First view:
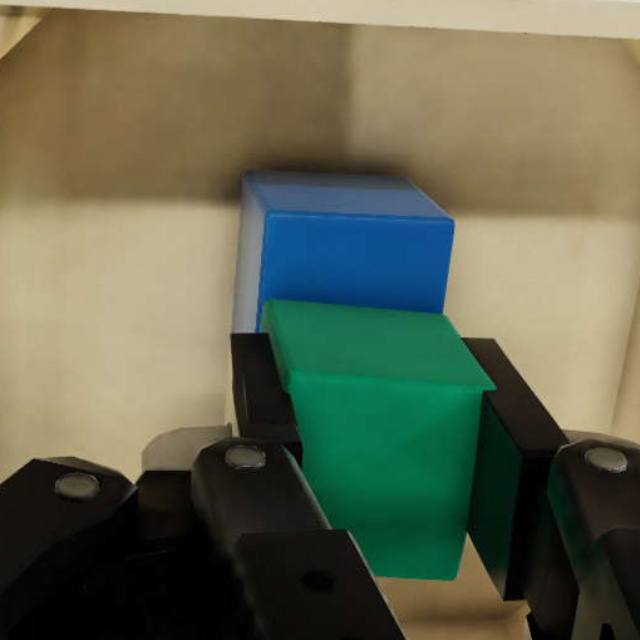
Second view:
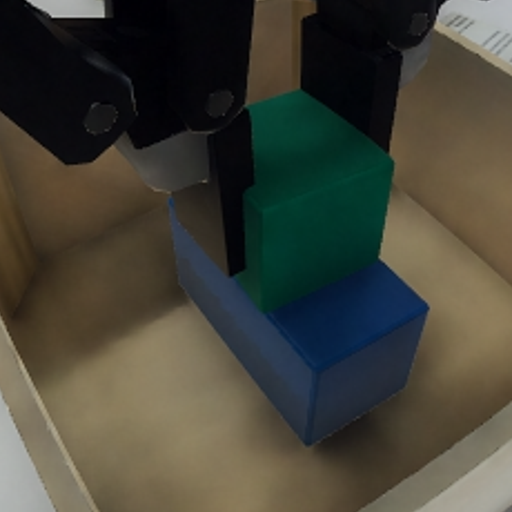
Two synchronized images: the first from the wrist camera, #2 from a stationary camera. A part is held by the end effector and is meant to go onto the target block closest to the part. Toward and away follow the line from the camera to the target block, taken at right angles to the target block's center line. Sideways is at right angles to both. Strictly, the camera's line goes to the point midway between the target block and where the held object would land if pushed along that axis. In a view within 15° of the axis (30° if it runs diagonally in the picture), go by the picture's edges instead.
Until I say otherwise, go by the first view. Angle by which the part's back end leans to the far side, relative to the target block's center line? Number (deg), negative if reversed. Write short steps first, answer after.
If it were straight, the part would be seen about 26° from end-on
It's seen about 27° from end-on
Its back end leans 27 - 26 = 1° to the far side, so its leading end points to the near side
So: 1
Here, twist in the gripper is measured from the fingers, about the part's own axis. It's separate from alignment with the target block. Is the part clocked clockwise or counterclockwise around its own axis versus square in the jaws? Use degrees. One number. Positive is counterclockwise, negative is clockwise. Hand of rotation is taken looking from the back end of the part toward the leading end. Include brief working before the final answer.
Across its leading end, its midline runs from (251, 387) to (431, 402)
Square in the fingers, that would run from (250, 394) to (432, 395)
So it's rolled about 5° clockwise
So: -5
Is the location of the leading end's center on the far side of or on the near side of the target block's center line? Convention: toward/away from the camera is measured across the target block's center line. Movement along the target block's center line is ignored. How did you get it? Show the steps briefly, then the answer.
The first view: leading end at (341, 395), target block at (342, 398)
The second view: leading end at (285, 241), target block at (289, 246)
Let g be the gap along the axis, d the offset away from the first view's camera, and s the offset to the right in the first view
s ≈ 0.1 mm
In the first view it looks -0.6 mm out along the axis: 0.45 g + 0.9 d = -0.6
In the second view it looks 1.0 mm out along the axis: 0.7 g - 0.34 d + 0.63 s = 1.0
Solving: g = 0.8 mm, d = -1.1 mm
So: Near side
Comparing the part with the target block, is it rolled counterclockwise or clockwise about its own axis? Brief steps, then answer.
Across its leading end, its midline runs from (251, 387) to (431, 402)
Matched to the target block, that would run from (250, 392) to (431, 397)
So it's rolled about 3° clockwise
So: Clockwise
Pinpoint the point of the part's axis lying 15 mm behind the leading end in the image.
(359, 438)
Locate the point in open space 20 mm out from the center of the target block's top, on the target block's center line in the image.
(366, 456)
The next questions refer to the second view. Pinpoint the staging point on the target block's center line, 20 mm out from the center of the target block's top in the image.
(290, 175)
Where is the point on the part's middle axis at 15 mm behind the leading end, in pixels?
(286, 190)
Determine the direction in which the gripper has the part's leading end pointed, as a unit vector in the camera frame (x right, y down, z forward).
[0.06, 0.62, 0.78]
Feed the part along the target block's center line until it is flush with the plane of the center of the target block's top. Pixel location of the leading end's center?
(285, 244)
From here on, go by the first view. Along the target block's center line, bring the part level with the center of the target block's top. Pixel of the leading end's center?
(341, 393)
